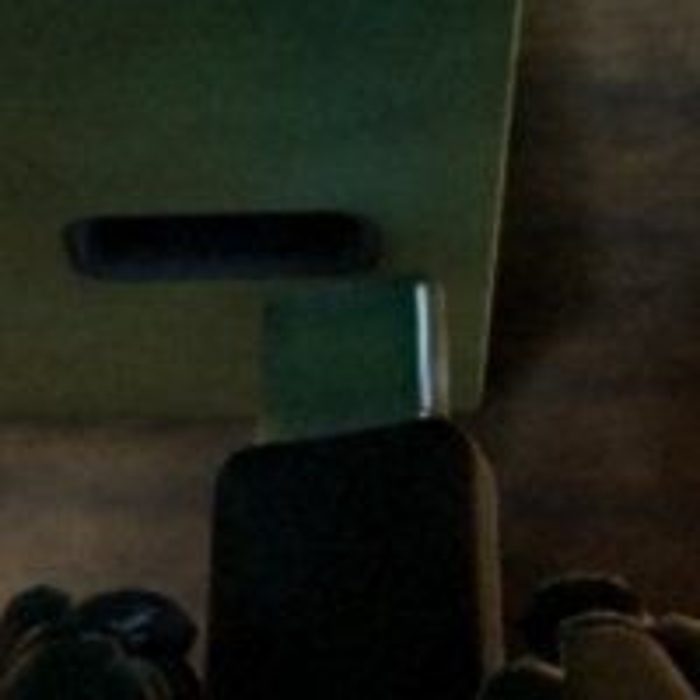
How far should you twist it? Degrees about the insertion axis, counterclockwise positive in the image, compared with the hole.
-16.7
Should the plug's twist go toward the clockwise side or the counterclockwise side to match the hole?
clockwise
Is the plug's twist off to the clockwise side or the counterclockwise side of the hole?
counterclockwise
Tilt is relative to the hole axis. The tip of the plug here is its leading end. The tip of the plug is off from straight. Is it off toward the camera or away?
away
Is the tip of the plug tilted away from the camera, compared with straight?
Yes
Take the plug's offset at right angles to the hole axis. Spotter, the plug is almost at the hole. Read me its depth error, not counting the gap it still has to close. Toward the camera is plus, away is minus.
+1.7 mm
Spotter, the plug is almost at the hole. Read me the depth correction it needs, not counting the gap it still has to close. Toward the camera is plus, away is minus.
-1.7 mm
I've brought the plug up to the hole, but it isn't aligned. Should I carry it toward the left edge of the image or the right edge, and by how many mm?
The left edge, 5.7 mm
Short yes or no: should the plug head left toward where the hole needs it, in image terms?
Yes
